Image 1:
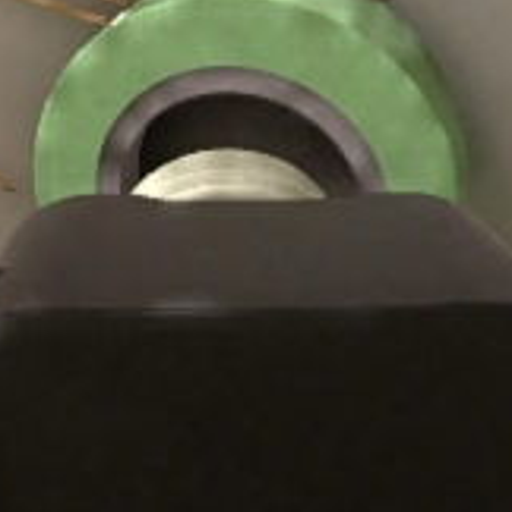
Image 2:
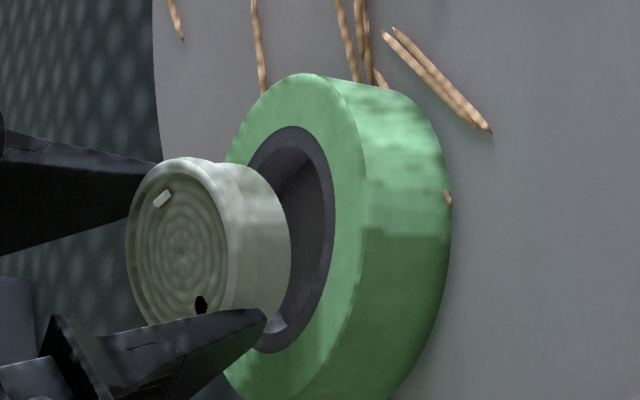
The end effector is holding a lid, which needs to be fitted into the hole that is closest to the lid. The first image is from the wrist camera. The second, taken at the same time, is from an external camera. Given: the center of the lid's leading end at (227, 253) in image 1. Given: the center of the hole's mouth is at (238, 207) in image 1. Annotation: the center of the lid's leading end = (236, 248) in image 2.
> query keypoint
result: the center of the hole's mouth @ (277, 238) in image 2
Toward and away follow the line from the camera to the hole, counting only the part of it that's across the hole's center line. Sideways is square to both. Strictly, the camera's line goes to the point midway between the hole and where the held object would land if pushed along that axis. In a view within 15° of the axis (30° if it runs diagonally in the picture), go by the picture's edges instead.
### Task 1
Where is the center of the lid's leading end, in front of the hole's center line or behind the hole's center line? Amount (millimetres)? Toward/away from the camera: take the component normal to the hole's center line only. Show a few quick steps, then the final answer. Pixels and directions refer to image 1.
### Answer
Image 1: leading end at (227, 253), hole at (238, 207)
Image 2: leading end at (236, 248), hole at (277, 238)
Let g be the gap along the axis, d the offset away from image 1's camera, and s the offset to the right in image 1
s ≈ 2.2 mm
In image 1 it looks 9.3 mm out along the axis: 0.51 g + 0.86 d - 0.01 s = 9.3
In image 2 it looks 10.6 mm out along the axis: 0.89 g + 0.42 d - 0.21 s = 10.6
Solving: g = 10.2 mm, d = 4.8 mm
=> 4.8 mm behind
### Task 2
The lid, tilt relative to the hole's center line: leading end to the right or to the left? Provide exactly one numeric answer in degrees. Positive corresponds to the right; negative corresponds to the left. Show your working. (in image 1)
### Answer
Leading end at (227, 253)
10 mm back along its center line: (228, 278)
If it were straight, that would be at (214, 278)
The difference has a component of 12.7 px to the right
At about 5.2 px/mm, that's 12.7 / 5.2 = 2.4 mm
Its tail end leans asin(2.4 / 10) = 14° that way, so its leading end points to the left
=> -14
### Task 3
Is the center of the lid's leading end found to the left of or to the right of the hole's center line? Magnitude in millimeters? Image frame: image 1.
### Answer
2.2 mm right
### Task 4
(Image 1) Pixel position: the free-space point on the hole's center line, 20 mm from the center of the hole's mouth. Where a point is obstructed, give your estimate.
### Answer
(214, 254)
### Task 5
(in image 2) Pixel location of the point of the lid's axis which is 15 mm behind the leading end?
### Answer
(192, 252)
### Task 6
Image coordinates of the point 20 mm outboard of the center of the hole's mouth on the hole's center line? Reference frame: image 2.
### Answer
(211, 230)
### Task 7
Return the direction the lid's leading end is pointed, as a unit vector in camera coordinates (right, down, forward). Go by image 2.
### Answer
[0.75, -0.05, 0.65]
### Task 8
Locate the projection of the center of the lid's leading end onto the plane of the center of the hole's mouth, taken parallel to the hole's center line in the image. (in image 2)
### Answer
(269, 252)
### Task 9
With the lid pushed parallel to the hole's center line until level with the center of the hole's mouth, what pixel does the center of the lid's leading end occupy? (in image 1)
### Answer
(238, 229)
